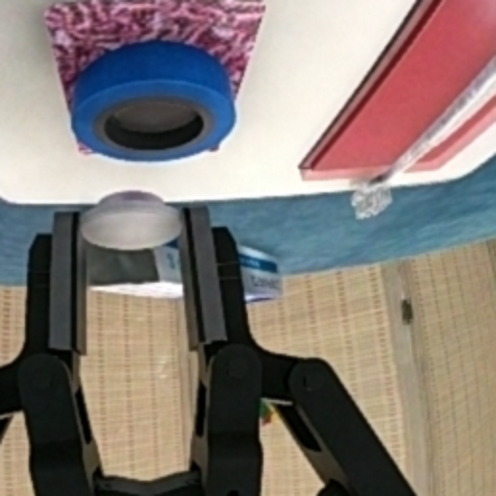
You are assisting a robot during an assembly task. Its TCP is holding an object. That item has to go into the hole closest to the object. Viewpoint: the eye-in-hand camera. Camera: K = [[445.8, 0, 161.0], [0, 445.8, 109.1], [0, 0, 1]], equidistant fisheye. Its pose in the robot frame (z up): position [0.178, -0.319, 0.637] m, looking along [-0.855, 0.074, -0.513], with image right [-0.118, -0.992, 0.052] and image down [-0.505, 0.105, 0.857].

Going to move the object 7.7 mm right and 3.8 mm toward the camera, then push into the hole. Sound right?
Not yet. Swing the object's back end 6° away from the camera, pivoting on its leading end. Then make that move, and push it straight in.
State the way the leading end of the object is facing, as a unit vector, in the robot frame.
[-0.10, 0.03, -0.99]
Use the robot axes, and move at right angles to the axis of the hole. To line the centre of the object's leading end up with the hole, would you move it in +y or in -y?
-y
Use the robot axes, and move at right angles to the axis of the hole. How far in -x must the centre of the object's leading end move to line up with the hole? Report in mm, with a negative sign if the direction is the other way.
-2.7
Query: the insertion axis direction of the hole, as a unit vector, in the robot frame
[0.00, 0.00, -1.00]
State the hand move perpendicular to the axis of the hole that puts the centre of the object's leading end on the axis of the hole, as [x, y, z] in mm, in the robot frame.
[2.7, -8.1, 0.0]
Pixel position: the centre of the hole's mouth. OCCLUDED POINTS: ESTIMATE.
(154, 128)
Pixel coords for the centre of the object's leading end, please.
(130, 205)
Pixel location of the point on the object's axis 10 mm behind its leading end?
(132, 238)
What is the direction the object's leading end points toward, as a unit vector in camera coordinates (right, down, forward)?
[-0.07, -0.80, 0.60]
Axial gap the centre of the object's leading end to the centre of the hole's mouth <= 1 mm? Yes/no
no
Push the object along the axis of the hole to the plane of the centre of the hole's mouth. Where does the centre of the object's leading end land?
(129, 135)
